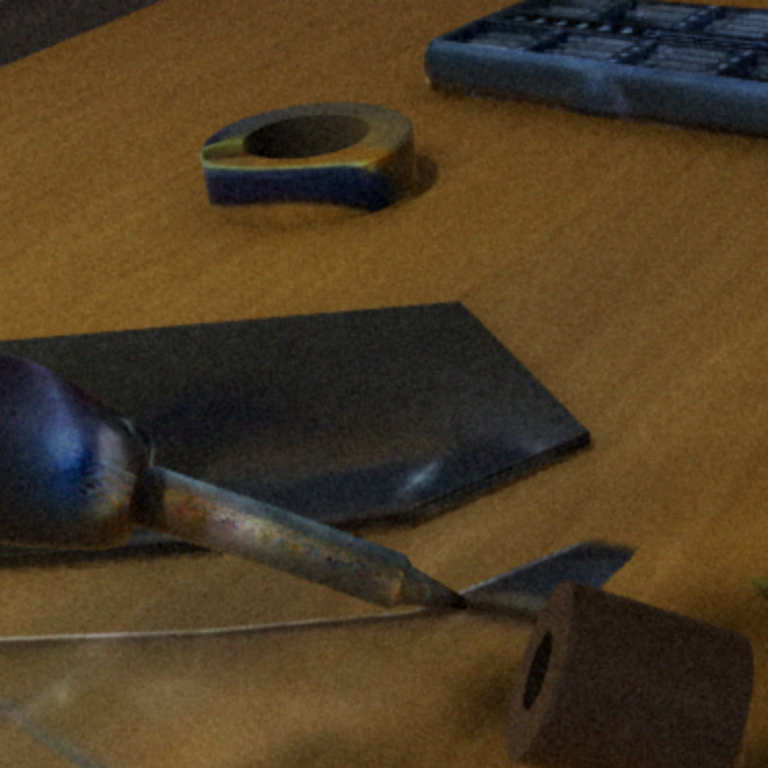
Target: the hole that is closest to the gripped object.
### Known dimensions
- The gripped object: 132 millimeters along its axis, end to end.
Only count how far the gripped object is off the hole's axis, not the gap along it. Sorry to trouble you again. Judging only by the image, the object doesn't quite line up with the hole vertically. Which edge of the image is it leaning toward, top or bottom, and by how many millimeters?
Top, 5.0 mm
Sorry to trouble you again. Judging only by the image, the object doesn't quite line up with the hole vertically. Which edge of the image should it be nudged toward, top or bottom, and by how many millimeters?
Bottom, 5.0 mm
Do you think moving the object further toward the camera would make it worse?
No
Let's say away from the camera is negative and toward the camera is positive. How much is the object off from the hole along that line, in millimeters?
-7.3 mm
